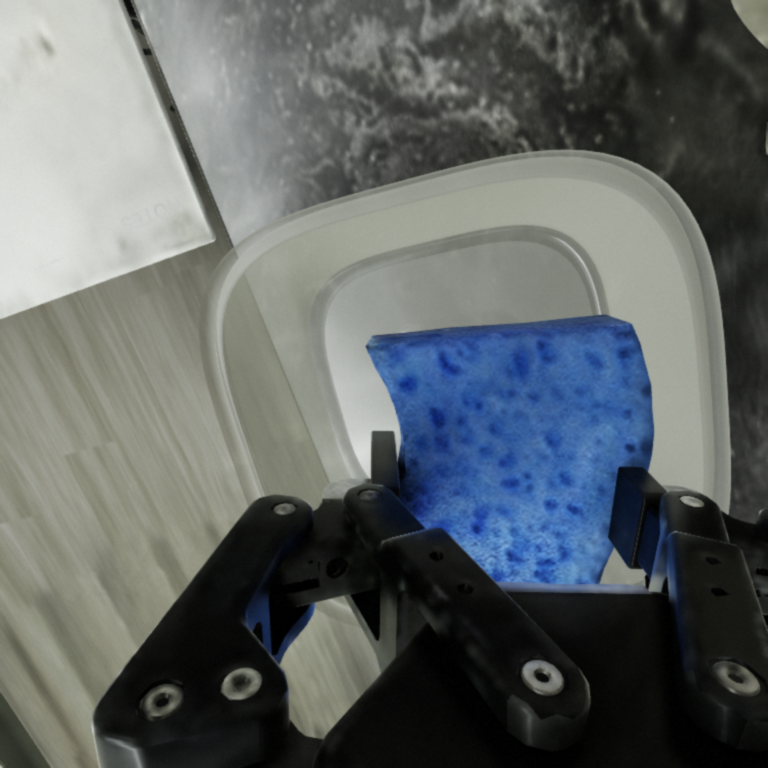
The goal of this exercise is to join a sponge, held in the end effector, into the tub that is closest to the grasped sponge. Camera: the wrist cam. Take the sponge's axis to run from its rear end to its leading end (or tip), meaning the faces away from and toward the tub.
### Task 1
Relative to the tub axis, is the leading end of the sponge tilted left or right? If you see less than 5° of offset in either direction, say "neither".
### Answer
Left
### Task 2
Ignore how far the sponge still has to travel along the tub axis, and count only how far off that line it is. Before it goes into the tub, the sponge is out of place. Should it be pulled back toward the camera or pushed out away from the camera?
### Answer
Pulled back
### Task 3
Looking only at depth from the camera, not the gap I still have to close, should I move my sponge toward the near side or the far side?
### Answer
Toward the near side.
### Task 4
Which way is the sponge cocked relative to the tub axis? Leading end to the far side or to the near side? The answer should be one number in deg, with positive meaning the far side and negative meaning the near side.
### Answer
4
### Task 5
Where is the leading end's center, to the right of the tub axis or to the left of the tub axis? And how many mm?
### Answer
Right, 15.2 mm
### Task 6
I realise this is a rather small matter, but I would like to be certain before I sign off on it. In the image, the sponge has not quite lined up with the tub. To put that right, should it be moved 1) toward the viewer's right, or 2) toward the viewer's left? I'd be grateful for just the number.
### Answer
2
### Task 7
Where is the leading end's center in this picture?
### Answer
(490, 500)
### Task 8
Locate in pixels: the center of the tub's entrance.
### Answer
(451, 434)
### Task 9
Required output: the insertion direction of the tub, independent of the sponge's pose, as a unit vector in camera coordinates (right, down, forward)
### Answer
[0.20, -0.33, 0.92]
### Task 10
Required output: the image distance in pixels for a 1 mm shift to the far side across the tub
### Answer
2.5
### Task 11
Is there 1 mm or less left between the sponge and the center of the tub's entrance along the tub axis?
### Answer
No
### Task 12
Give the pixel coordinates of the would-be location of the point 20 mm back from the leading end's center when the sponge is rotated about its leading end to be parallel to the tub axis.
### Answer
(489, 537)
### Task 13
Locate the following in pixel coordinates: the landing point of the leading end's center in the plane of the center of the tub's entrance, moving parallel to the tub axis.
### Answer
(491, 464)
